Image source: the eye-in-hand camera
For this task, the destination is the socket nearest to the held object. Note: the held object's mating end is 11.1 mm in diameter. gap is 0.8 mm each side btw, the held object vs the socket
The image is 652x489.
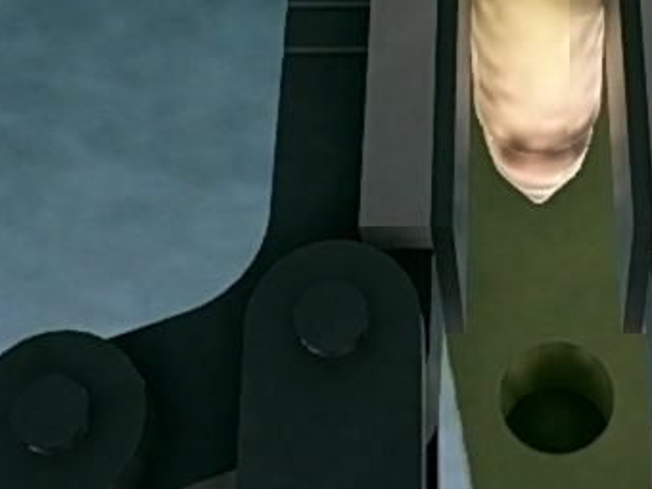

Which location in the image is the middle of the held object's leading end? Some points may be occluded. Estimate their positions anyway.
(538, 196)

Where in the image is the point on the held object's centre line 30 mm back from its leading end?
(536, 38)

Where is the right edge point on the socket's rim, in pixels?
(614, 398)

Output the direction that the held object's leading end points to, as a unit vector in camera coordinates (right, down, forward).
[0.01, 0.60, 0.80]

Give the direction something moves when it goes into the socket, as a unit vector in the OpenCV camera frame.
[0.00, 0.53, 0.85]

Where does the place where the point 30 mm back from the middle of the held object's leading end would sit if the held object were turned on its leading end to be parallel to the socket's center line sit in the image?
(539, 61)

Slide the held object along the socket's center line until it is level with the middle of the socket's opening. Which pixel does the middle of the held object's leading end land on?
(538, 246)

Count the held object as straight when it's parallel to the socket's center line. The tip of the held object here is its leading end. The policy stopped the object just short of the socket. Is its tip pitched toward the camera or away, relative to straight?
Its tip is pitched toward the camera.

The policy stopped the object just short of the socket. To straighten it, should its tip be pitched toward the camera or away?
Its tip should be pitched away from the camera.

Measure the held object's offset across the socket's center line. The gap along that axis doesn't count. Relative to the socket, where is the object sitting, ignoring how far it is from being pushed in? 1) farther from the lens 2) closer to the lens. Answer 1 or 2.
1
